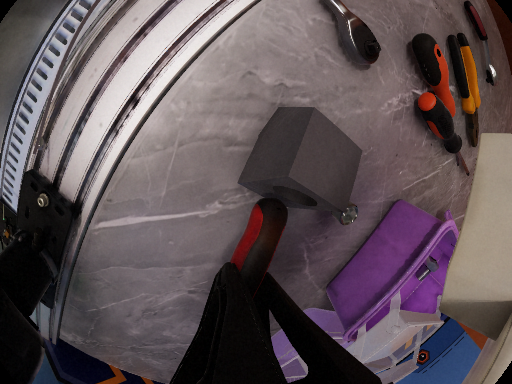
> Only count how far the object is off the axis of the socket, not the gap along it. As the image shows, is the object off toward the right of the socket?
No
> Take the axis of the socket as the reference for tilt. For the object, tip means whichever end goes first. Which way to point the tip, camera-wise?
Toward the camera.
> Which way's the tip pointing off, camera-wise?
Away from the camera.
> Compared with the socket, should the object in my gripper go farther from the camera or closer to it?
It should go closer to the camera.
